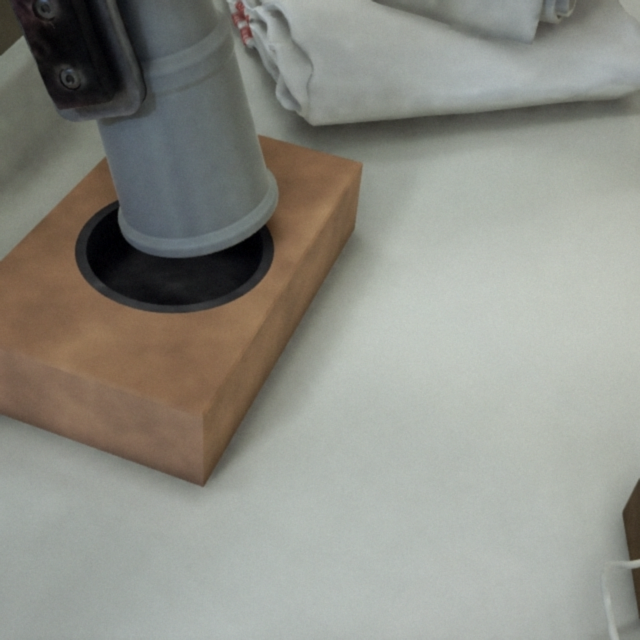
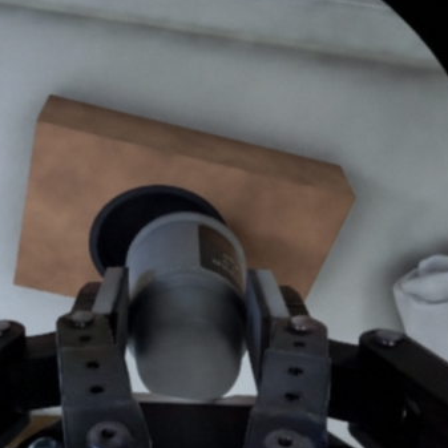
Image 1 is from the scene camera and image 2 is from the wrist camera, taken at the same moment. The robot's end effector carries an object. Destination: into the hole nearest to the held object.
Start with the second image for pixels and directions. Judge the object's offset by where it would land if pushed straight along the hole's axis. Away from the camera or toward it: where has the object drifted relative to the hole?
Away from it
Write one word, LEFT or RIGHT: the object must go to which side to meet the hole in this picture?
LEFT
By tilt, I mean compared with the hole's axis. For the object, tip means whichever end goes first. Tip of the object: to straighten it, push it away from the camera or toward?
Toward
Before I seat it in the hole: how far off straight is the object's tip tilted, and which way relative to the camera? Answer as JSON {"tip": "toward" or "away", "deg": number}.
{"tip": "away", "deg": 13}
